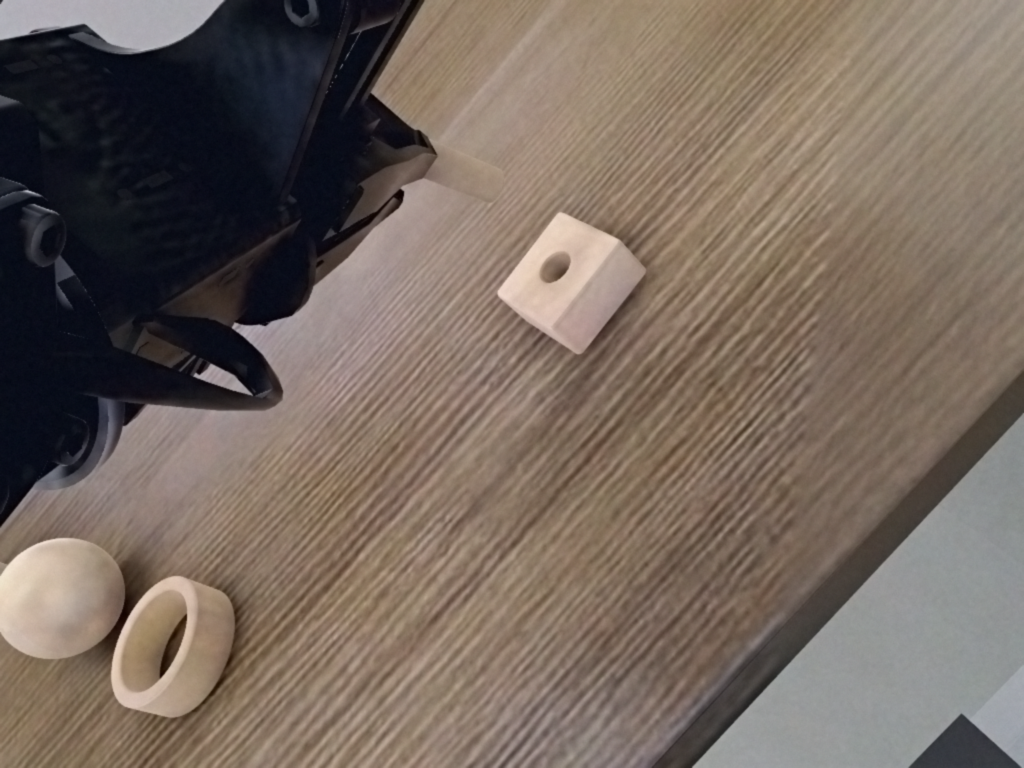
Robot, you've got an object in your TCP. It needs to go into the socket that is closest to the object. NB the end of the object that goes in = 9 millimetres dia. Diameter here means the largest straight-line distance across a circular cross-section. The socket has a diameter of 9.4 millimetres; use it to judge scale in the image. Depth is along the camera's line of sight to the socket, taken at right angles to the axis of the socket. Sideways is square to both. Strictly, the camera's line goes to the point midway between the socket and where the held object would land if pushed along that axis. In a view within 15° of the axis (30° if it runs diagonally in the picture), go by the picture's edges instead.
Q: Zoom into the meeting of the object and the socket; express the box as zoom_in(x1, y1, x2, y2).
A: zoom_in(340, 50, 620, 330)
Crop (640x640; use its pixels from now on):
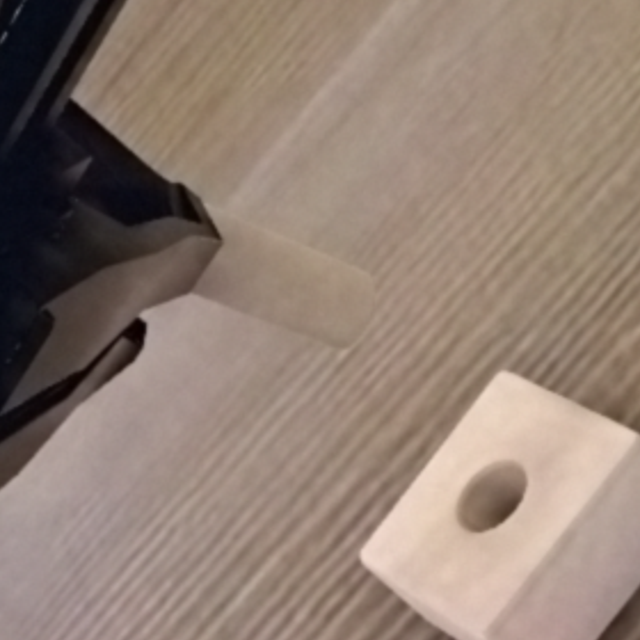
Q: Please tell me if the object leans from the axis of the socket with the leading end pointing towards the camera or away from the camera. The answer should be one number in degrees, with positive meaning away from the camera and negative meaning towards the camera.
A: -2
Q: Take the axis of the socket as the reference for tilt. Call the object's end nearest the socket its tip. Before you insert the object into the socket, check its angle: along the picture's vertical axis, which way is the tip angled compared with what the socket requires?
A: Up
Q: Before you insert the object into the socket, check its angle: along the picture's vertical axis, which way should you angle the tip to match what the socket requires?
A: Down
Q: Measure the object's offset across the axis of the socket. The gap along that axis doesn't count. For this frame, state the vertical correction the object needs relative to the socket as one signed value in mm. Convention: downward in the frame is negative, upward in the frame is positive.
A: -3.7 mm
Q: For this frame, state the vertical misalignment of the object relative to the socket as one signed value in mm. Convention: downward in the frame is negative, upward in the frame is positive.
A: +3.7 mm
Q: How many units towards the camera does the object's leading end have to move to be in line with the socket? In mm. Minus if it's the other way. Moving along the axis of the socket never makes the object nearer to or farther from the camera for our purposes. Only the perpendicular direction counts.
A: -0.4
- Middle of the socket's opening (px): (489, 494)
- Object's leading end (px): (352, 311)
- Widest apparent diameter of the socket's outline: 84 px
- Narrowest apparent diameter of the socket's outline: 52 px
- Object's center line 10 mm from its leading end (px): (275, 280)
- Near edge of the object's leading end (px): (367, 326)
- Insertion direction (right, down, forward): [0.59, 0.46, 0.67]
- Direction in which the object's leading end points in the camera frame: [0.81, 0.21, 0.56]
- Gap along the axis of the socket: 32.0 mm
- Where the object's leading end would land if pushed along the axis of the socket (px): (512, 473)
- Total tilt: 20°
